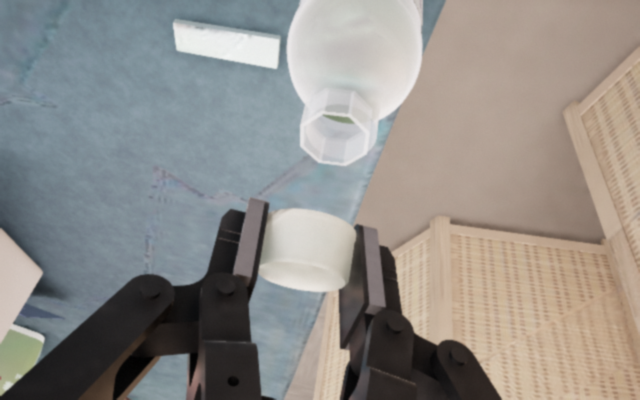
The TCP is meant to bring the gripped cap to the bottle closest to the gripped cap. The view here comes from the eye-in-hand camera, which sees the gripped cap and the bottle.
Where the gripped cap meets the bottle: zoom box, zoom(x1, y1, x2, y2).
zoom(180, 100, 480, 400)
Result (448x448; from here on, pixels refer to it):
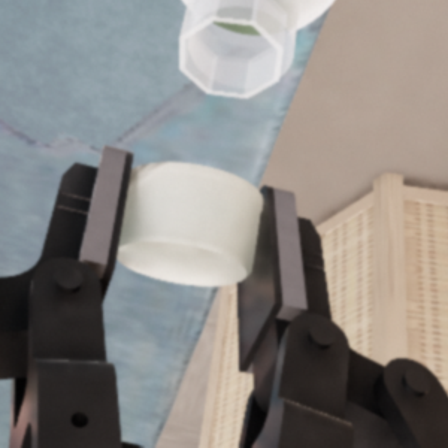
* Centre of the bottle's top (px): (230, 59)
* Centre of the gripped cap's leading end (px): (192, 192)
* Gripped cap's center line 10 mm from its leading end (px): (185, 234)
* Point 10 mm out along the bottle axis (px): (225, 87)
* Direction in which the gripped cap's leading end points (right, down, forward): [0.15, -0.89, 0.42]
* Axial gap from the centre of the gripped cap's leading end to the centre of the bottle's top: 31.3 mm
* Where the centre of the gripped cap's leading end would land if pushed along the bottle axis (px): (210, 96)
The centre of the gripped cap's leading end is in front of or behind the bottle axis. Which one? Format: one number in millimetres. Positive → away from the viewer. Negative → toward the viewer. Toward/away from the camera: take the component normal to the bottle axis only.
13.3
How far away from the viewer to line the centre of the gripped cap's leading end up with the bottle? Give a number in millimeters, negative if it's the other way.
-13.3
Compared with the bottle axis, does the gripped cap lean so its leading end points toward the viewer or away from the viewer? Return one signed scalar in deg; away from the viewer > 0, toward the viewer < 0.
-17
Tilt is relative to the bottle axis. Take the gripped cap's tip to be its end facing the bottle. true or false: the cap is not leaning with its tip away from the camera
true
